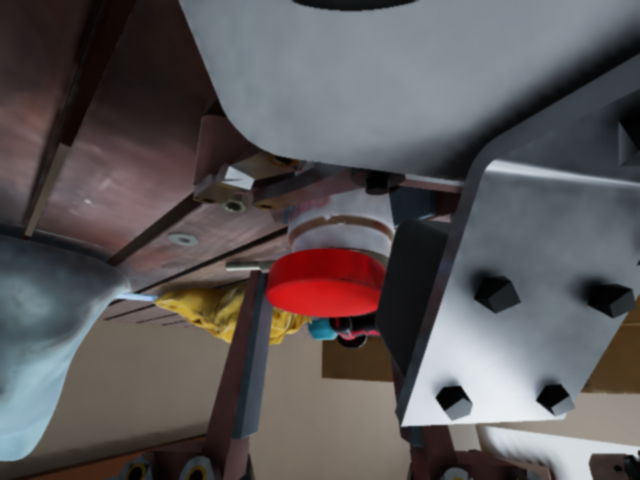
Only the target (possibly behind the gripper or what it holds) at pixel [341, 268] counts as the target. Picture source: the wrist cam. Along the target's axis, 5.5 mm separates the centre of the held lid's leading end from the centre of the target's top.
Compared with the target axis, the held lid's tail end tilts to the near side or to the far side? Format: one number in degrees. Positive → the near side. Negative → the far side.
6
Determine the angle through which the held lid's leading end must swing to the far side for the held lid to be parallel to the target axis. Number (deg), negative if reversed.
-6
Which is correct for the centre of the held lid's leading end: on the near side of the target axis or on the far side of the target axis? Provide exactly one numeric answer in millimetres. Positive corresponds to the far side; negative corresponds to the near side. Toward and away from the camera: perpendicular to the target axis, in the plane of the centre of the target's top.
-4.6
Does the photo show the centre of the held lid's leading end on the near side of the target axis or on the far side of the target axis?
near side
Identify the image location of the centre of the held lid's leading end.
(327, 276)
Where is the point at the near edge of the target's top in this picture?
(342, 248)
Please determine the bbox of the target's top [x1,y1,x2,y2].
[291, 248, 392, 282]
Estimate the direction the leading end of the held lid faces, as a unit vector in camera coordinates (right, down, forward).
[0.02, -0.85, 0.53]
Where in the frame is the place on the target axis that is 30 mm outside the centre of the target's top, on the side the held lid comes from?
(343, 331)
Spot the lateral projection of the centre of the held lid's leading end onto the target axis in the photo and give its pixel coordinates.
(341, 279)
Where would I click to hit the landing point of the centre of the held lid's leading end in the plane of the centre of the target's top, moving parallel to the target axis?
(327, 266)
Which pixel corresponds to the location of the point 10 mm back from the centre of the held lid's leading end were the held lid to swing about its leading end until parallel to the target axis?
(327, 297)
